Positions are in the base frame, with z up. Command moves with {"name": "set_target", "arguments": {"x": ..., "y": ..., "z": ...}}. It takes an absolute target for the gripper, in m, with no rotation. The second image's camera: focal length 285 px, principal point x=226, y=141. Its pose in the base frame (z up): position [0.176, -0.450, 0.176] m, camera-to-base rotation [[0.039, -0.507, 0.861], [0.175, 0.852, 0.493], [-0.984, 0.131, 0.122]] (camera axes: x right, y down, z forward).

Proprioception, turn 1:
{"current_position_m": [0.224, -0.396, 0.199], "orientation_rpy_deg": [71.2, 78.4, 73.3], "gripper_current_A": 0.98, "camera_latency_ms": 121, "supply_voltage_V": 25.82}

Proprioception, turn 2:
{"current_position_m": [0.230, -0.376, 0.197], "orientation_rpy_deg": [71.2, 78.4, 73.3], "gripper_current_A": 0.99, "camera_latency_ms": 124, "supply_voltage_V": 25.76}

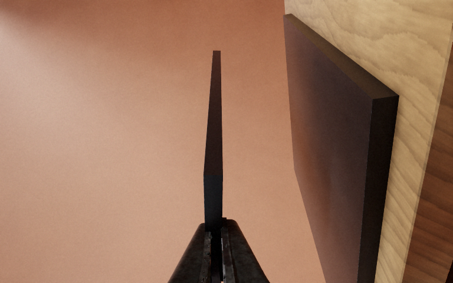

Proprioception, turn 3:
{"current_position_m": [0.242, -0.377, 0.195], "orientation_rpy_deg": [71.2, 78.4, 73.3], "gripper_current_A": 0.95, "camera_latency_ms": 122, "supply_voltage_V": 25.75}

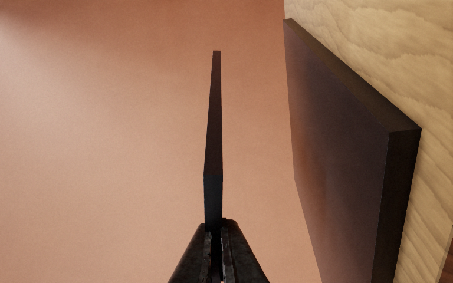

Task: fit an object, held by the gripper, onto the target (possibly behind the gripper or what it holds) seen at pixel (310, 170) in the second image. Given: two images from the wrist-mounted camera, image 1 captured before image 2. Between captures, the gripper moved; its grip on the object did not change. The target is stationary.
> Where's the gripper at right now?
[0.242, -0.377, 0.195]

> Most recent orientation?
[71.2, 78.4, 73.3]

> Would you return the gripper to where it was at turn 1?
{"name": "set_target", "arguments": {"x": 0.224, "y": -0.396, "z": 0.199}}

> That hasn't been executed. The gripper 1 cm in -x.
{"name": "set_target", "arguments": {"x": 0.232, "y": -0.377, "z": 0.195}}
